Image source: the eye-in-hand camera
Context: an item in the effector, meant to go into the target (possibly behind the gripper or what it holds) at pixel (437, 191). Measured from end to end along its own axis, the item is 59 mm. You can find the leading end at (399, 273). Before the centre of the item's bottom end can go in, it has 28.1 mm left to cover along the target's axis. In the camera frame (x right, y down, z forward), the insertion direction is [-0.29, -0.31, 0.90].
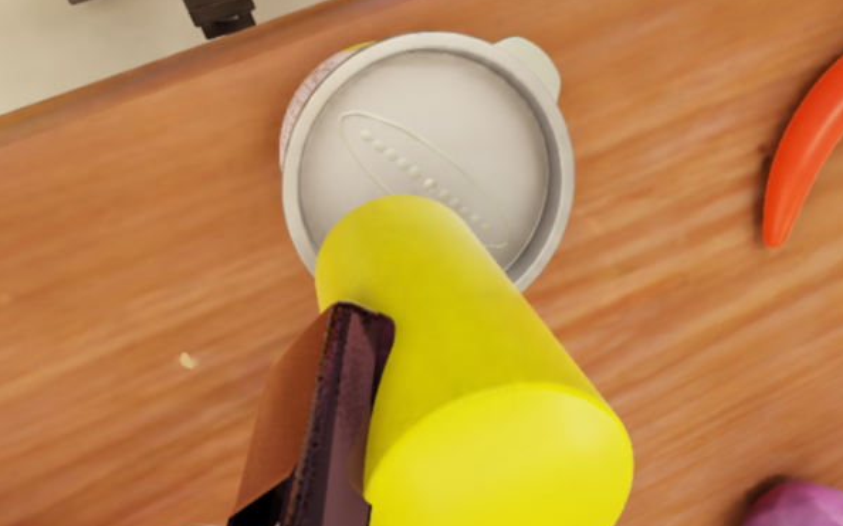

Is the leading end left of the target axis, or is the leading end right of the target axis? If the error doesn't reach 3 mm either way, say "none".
left
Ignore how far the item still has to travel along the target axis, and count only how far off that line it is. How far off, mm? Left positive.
14.3 mm
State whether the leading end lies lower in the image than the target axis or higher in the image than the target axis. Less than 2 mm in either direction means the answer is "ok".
lower
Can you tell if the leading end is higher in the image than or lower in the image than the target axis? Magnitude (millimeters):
8.8 mm lower
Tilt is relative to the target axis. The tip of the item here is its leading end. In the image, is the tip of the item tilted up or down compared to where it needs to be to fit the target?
up
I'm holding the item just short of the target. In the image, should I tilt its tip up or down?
Down
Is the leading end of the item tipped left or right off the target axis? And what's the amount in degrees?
1 deg right
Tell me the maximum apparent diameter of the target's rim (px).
270
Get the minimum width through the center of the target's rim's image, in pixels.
258
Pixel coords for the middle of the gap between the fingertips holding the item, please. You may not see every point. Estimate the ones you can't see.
(444, 378)
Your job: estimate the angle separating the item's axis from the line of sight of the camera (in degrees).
26
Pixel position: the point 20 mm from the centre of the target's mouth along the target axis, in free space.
(463, 210)
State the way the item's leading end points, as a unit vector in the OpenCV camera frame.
[-0.27, -0.43, 0.86]
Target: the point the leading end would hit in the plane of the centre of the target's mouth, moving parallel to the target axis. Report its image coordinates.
(375, 235)
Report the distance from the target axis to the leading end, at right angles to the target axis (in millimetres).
16.8
